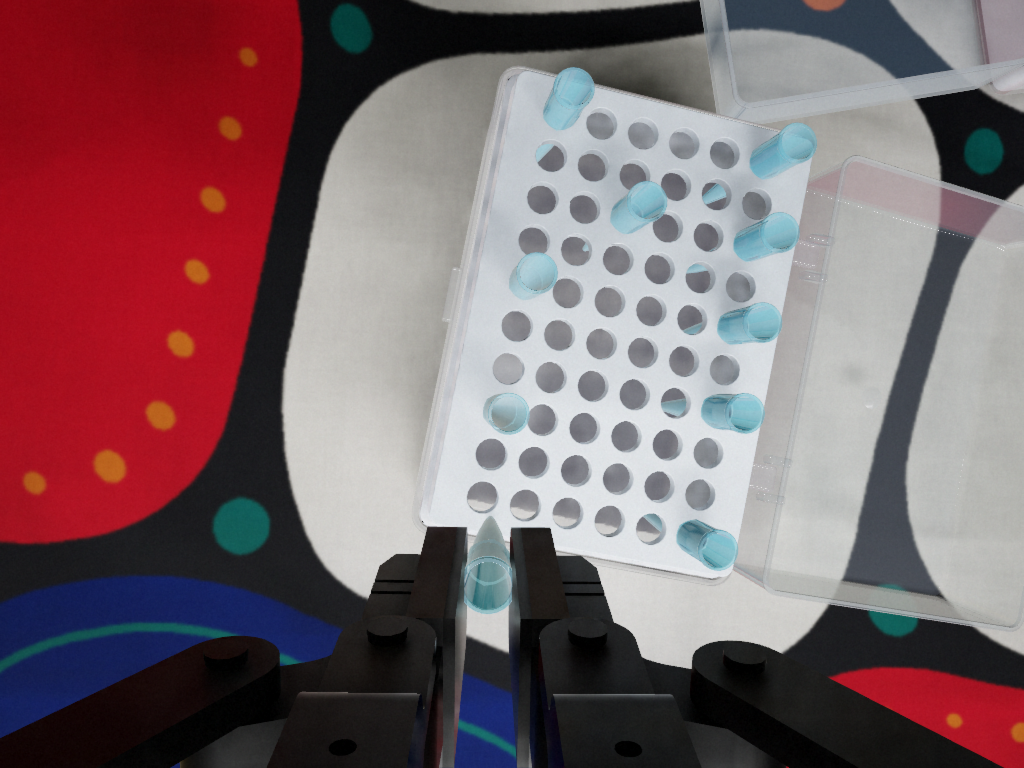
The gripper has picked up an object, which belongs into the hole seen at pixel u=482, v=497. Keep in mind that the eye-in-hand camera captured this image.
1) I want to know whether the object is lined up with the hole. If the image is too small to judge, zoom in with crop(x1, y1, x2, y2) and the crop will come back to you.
crop(420, 460, 530, 570)
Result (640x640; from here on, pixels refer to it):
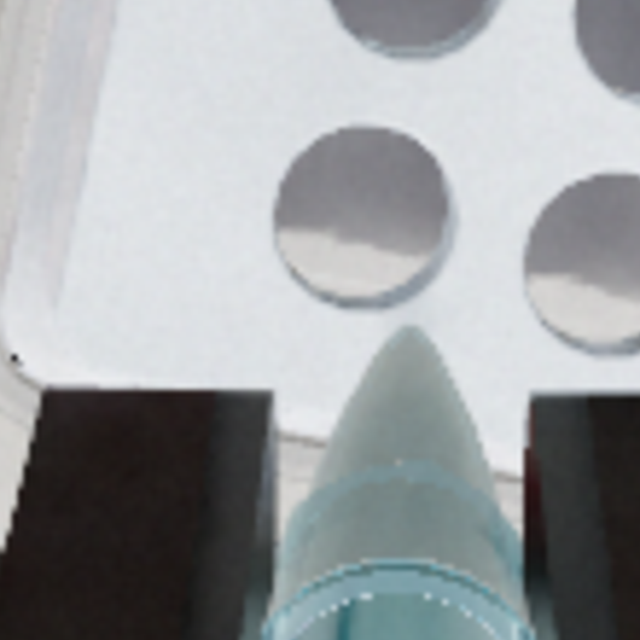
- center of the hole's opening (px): (366, 216)
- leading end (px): (409, 341)
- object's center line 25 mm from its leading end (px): (405, 445)
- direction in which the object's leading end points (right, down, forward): [-0.02, 0.00, 1.00]
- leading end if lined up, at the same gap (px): (366, 217)
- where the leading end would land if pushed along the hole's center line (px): (408, 340)
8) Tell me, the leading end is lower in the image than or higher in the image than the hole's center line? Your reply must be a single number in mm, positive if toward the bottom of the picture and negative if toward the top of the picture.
+5
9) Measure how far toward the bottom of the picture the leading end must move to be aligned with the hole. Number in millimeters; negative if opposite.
-5
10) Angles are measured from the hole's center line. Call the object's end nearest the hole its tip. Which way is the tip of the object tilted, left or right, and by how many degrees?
Right, 6 degrees
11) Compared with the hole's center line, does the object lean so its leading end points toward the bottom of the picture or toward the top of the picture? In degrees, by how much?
0°
